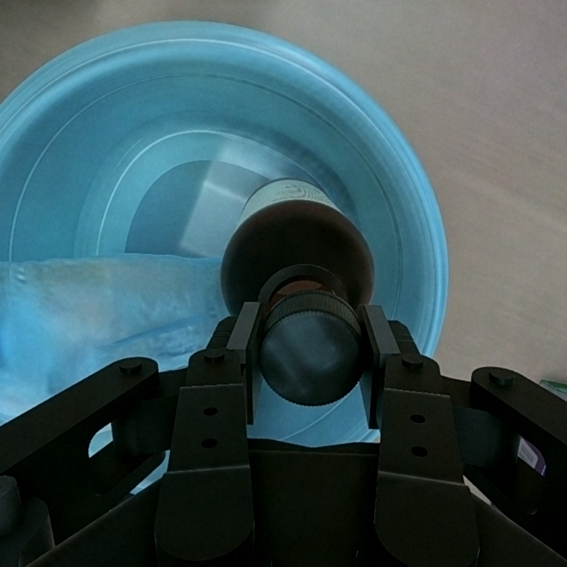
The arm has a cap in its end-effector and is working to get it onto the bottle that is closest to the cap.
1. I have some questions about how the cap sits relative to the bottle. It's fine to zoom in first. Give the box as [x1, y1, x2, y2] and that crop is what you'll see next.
[190, 170, 410, 390]
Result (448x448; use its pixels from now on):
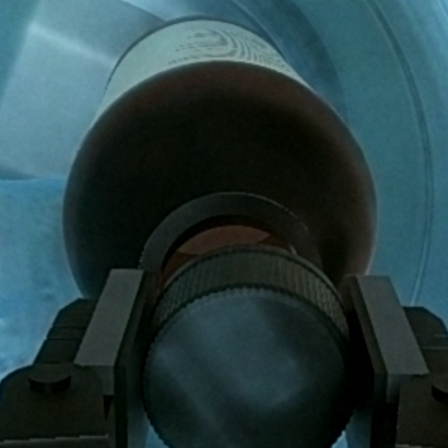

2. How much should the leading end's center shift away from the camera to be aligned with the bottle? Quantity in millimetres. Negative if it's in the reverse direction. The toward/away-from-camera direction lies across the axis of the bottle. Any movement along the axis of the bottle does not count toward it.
-2

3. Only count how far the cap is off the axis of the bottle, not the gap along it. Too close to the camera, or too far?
Too far.

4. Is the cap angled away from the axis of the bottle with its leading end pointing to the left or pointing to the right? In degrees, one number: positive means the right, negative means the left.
4.2

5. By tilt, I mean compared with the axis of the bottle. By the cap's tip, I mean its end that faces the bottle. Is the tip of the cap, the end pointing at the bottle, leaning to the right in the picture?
Yes
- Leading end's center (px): (248, 339)
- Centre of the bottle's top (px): (230, 283)
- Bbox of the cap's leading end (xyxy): [148, 242, 350, 429]
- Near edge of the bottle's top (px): (215, 194)
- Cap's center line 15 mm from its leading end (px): (248, 381)
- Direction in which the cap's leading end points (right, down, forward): [0.06, -0.29, 0.96]
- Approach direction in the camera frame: [-0.01, -0.29, 0.96]
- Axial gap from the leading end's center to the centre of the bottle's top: 21 mm
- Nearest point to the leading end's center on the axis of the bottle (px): (237, 329)
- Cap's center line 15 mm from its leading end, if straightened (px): (256, 381)
